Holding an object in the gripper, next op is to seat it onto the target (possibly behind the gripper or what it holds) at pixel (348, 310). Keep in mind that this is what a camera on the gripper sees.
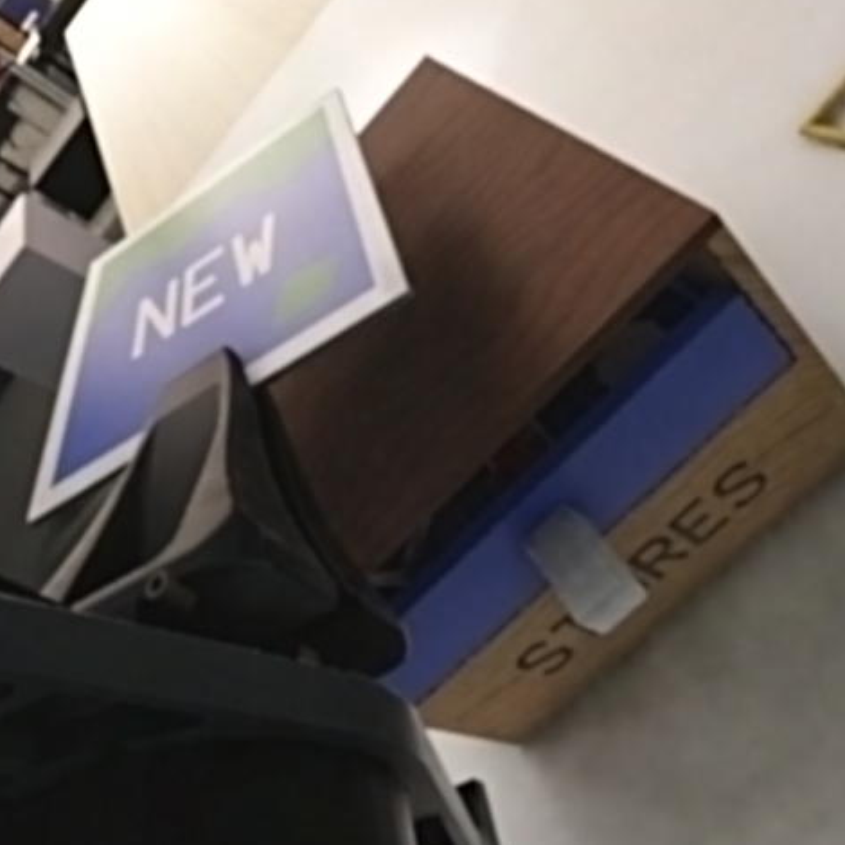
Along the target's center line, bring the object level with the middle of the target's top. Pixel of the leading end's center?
[315, 341]

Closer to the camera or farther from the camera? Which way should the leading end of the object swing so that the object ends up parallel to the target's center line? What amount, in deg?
closer, 0.9°

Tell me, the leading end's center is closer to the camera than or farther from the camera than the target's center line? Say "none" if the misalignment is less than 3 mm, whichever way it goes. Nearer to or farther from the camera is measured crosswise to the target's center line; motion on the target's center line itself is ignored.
farther

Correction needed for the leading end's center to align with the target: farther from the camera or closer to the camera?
closer

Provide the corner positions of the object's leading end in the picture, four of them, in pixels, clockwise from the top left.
[98, 267], [341, 92], [414, 297], [35, 527]

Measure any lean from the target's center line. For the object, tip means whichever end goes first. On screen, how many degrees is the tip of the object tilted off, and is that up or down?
10.9°, down

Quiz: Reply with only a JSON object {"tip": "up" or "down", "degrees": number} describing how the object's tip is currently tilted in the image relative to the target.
{"tip": "down", "degrees": 10.9}

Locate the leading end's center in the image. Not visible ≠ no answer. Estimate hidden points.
[210, 278]

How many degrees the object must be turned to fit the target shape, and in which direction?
11.9° counterclockwise

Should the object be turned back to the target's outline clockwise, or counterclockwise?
counterclockwise

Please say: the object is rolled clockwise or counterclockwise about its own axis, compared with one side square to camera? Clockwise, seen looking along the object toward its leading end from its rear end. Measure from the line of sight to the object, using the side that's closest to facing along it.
clockwise

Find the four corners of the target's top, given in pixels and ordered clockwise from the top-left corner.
[427, 50], [721, 211], [233, 693], [163, 359]

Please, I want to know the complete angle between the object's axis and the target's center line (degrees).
11.0°
